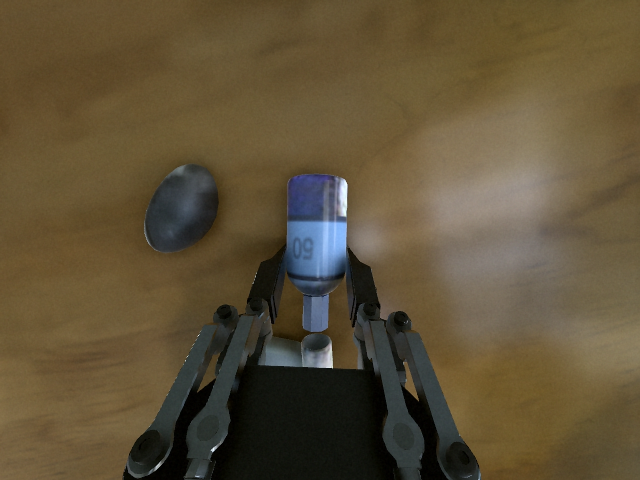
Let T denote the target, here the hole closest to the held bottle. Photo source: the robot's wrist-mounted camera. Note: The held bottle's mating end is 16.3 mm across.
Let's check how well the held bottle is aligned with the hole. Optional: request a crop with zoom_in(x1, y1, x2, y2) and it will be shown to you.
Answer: zoom_in(200, 250, 360, 410)
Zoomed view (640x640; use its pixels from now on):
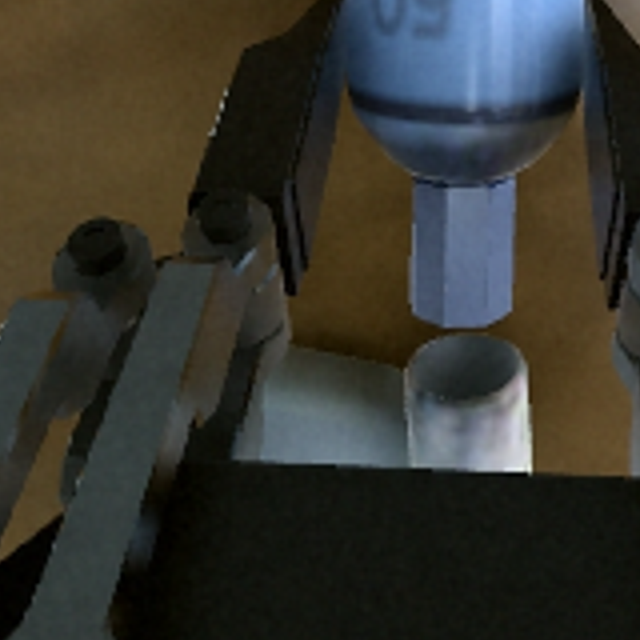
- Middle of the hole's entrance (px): (465,365)
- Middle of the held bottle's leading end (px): (460,304)
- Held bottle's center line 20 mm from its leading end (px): (462,186)
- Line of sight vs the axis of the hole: 55°
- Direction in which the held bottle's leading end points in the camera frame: [-0.02, 1.00, 0.06]
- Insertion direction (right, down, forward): [0.05, 0.98, 0.18]
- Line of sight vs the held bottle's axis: 65°
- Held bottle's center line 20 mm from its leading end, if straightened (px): (453,192)
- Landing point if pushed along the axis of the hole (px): (466,400)
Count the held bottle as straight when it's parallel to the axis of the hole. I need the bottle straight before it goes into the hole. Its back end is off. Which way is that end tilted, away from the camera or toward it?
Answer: Away from the camera.
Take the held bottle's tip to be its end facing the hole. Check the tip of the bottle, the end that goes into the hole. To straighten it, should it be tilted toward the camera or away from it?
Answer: Away from it
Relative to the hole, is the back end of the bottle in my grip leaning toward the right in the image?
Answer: Yes
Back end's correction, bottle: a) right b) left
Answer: b
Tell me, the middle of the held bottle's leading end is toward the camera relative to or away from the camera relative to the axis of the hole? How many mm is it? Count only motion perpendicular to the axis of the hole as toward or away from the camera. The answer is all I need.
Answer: Toward, 9.6 mm
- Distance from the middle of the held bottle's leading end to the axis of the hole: 9.6 mm
